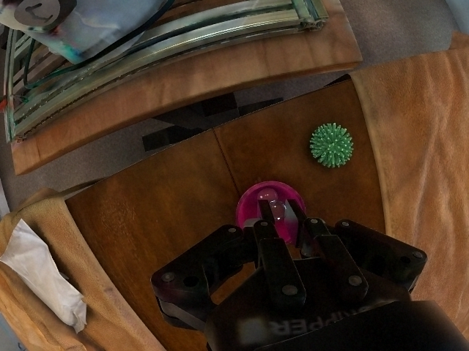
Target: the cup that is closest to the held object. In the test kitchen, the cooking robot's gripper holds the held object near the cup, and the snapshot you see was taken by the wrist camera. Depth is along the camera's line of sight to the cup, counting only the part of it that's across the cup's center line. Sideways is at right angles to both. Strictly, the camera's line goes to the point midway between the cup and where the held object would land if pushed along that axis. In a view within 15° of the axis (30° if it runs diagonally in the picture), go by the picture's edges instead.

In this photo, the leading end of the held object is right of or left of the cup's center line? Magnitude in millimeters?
right, 6 mm
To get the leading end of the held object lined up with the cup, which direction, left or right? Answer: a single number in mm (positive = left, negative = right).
6
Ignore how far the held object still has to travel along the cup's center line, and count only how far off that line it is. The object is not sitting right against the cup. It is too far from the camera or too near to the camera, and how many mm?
Too near to the camera, by 8 mm.
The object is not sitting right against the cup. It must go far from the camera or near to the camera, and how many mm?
Far from the camera, by 8 mm.
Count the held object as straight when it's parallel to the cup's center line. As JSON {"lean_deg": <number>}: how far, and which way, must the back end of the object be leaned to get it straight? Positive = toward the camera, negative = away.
{"lean_deg": 12}
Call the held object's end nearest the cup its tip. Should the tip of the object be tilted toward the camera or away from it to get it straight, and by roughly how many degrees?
Away from the camera, 12°
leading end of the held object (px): [275, 209]
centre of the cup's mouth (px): [271, 217]
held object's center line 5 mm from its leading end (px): [276, 212]
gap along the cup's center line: 8 mm
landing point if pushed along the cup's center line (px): [274, 206]
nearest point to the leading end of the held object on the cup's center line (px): [272, 220]
